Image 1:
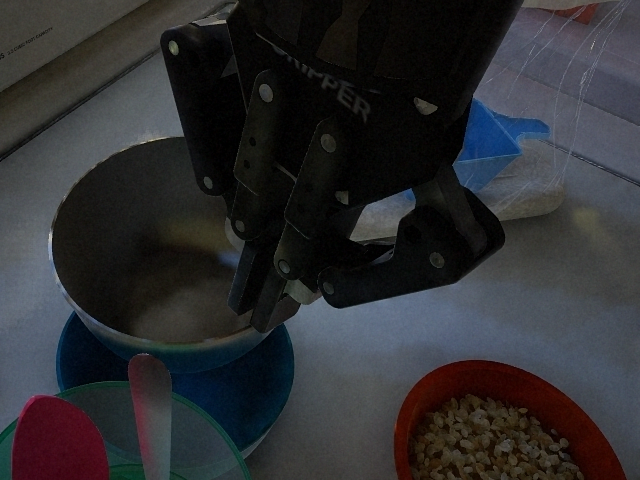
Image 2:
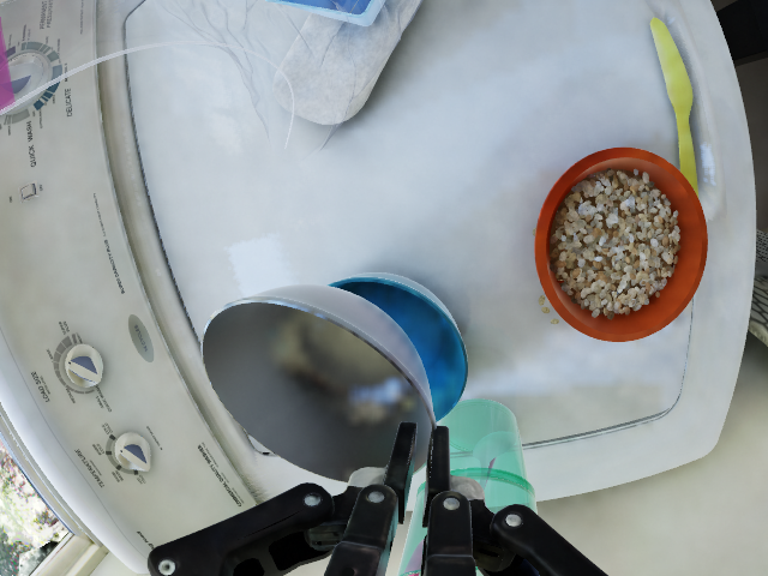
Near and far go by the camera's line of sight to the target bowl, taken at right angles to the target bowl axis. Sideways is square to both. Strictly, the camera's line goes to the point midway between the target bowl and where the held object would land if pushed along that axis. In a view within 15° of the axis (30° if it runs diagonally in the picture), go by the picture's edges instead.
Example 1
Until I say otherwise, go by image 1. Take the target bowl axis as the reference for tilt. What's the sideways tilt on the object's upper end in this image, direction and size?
Left, 8°

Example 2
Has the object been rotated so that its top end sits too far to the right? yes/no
no

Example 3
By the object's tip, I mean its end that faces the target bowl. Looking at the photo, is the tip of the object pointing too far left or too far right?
It's pointing too far right.

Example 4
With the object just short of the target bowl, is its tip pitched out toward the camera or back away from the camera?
Back away from the camera

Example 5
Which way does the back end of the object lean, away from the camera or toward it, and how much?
Toward the camera, 3 degrees.

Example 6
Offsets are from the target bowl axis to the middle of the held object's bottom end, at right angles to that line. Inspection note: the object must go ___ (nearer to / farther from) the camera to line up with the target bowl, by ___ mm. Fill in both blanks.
Nearer to, 21.7 mm

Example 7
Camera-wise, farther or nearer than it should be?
Farther

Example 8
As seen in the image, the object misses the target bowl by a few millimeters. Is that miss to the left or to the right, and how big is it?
To the right, 1.5 mm

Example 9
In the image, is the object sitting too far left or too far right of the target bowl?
Right

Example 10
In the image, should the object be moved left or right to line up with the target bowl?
Left
